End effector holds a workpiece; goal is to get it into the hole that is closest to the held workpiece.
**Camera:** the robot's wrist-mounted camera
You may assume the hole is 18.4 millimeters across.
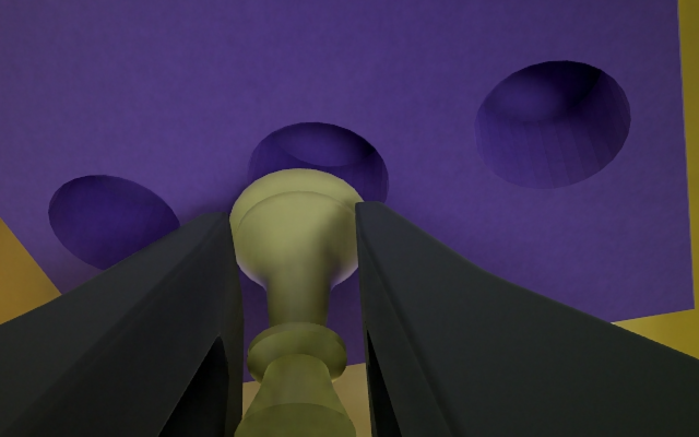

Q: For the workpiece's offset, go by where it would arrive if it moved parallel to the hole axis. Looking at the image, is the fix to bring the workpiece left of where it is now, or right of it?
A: The fix is to bring it right.

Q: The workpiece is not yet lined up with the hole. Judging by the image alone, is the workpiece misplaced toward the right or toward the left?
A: Toward the left

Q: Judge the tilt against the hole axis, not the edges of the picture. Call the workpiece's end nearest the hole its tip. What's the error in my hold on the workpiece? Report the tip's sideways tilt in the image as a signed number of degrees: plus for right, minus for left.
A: -6°

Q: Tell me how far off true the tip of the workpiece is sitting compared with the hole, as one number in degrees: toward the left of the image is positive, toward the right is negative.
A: 6°

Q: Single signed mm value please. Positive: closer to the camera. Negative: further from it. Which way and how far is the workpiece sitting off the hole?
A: -2

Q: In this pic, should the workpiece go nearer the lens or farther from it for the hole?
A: Nearer

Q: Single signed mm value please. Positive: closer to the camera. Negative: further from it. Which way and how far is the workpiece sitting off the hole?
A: -2
